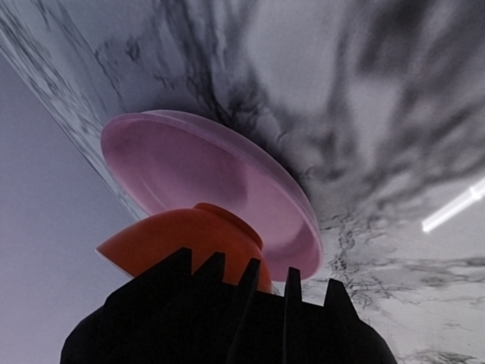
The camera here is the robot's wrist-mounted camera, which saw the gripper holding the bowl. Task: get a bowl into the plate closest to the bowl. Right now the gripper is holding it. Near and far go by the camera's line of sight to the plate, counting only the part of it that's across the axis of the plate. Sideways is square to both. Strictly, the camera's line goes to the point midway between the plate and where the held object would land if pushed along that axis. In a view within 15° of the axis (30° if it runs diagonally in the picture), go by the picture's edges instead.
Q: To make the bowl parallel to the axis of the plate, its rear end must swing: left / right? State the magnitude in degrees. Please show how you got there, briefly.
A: Leading end at (227, 228)
20 mm back along its center line: (212, 252)
If it were straight, that would be at (213, 252)
The difference has a component of 0.6 px left
At about 1.43 px/mm, that's 0.6 / 1.43 = 0.4 mm
Its rear end leans asin(0.4 / 20) = 1° that way, so its leading end points right
Answer: Right, 1°

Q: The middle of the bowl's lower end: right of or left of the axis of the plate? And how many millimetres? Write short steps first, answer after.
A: Leading end at (227, 228), plate at (201, 221)
Gap along the axis ≈ 3.6 mm
Pushed straight in, it lands at (229, 224)
Its miss has a component of 25.3 px right
Scale that way ≈ 1.23 px/mm
Offset = 25.3 / 1.23 = 20.6 mm
Answer: Right, 20.6 mm

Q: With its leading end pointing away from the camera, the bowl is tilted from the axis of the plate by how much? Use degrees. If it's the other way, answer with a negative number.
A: -3
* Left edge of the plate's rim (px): (106, 160)
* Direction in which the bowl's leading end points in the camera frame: [0.47, -0.71, 0.53]
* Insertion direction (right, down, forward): [0.44, -0.69, 0.57]
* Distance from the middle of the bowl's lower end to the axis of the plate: 32.8 mm
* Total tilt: 3°
